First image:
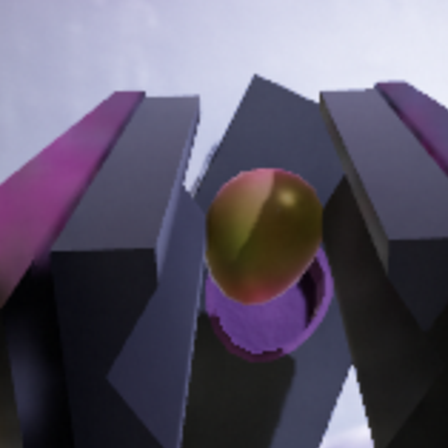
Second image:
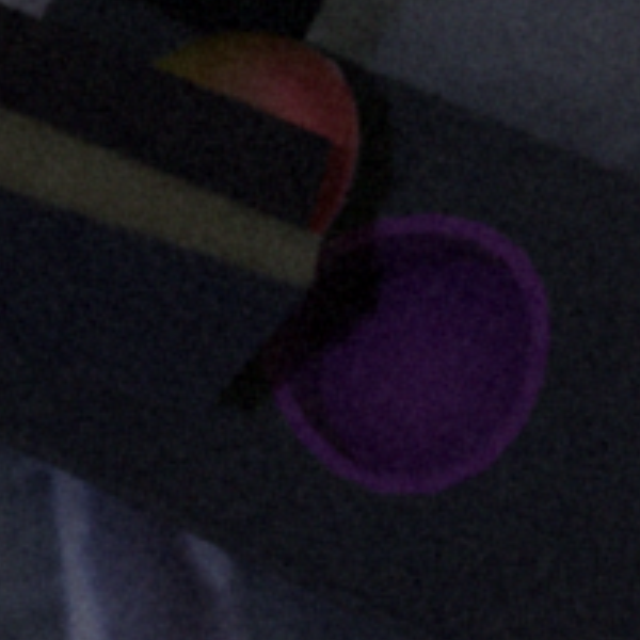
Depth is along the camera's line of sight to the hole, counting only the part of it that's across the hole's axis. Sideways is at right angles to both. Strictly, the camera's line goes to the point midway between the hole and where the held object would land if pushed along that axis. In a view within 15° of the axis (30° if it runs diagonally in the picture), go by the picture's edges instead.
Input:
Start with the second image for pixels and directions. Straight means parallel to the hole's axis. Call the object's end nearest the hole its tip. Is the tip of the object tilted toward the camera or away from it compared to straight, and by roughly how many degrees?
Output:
Toward the camera, 7.6°
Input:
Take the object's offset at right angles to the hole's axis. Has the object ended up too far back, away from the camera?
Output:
Yes
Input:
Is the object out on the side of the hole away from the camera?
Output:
Yes
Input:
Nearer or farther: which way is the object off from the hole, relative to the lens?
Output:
Farther
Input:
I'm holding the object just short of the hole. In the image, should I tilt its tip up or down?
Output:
Down
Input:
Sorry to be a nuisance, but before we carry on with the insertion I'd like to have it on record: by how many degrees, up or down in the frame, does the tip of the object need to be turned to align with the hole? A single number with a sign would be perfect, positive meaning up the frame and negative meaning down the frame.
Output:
-5.1°
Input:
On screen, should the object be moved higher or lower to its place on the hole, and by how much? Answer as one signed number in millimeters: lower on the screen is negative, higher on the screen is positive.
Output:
-5 mm
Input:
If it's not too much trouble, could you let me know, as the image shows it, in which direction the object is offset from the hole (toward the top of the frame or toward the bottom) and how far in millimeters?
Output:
Toward the top of the frame, 5 mm
